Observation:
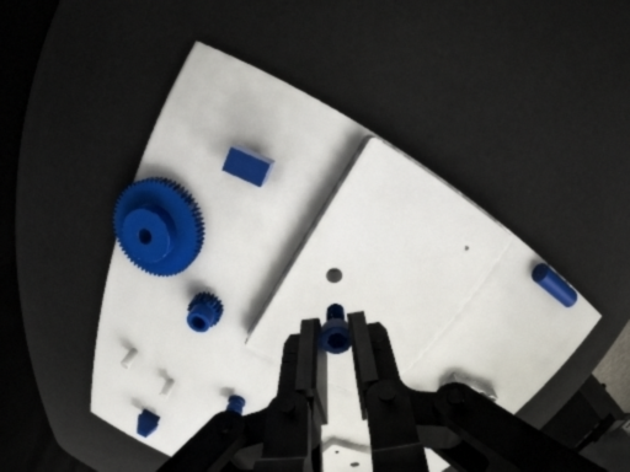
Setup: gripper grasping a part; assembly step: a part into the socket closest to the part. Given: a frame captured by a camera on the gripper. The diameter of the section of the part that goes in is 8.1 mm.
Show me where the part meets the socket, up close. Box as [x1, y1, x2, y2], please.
[260, 230, 390, 360]
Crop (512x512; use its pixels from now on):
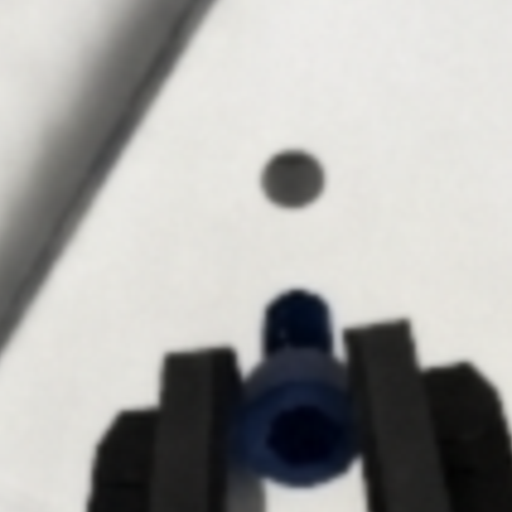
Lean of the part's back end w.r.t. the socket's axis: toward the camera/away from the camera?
Toward
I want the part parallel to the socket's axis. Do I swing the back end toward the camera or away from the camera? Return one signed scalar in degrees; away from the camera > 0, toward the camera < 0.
8
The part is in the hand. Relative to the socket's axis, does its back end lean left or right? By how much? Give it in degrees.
0 deg
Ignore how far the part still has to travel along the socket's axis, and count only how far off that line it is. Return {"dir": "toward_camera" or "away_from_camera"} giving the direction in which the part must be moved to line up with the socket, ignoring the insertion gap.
{"dir": "toward_camera"}
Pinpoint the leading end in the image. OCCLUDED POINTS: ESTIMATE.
(296, 319)
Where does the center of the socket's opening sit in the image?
(292, 179)
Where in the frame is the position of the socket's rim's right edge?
(324, 177)
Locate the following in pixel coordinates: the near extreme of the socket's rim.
(290, 151)
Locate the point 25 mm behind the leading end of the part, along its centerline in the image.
(301, 422)
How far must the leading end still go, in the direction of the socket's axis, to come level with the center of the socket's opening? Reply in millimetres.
33 mm
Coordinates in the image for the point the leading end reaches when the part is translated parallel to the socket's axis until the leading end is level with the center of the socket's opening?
(290, 195)
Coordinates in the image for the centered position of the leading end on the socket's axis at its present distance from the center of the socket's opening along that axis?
(299, 301)
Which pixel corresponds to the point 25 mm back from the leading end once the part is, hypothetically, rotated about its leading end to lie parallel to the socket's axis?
(303, 449)
